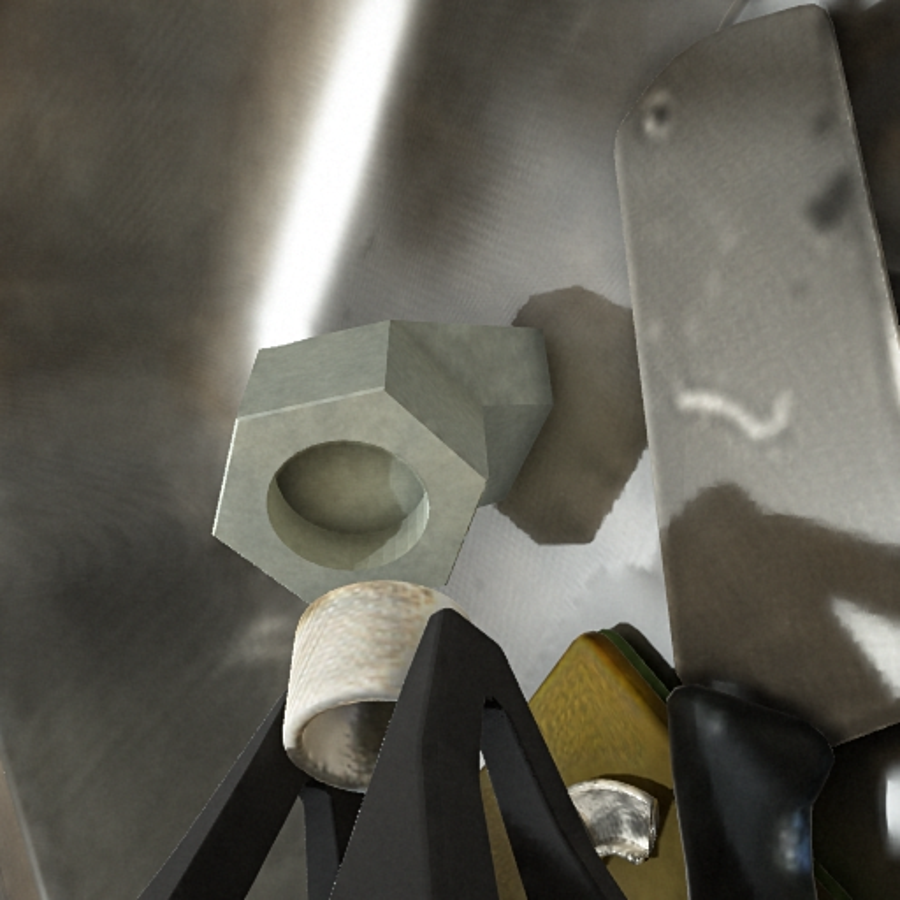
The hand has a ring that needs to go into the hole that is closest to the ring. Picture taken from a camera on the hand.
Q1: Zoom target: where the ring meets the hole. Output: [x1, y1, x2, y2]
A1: [160, 380, 670, 890]
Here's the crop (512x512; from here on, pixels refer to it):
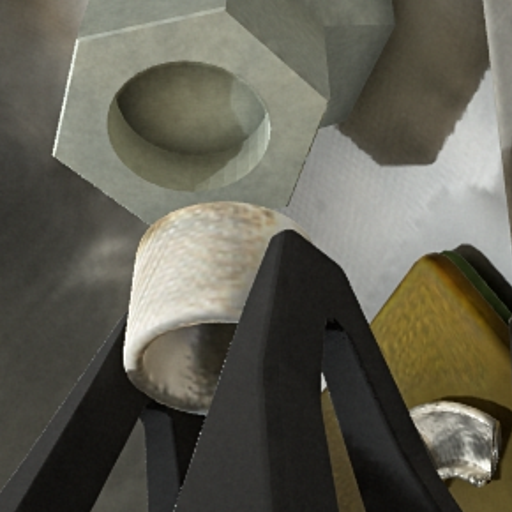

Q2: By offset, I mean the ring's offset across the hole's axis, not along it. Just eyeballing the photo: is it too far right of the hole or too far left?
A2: It's too far right.

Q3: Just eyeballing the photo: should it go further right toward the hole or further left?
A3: It should go further left.

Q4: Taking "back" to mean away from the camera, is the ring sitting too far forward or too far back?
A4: too far forward

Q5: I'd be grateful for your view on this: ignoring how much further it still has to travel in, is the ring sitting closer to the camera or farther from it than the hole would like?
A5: closer

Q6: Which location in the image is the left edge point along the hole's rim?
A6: (106, 122)

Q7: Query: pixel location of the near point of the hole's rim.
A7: (193, 61)

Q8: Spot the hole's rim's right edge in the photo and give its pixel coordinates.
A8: (270, 135)

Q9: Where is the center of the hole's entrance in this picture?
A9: (188, 129)

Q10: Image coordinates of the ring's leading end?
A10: (227, 257)

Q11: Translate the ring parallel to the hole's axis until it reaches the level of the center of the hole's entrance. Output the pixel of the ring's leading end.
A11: (234, 122)

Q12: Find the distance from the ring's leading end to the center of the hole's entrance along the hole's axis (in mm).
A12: 37.5 mm

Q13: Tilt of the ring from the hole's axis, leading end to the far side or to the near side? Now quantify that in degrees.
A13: Near side, 9°

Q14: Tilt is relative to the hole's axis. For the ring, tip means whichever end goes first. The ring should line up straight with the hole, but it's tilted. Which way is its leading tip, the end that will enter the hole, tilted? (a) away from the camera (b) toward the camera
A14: b

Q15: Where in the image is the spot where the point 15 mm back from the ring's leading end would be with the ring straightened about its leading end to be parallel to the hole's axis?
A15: (223, 328)
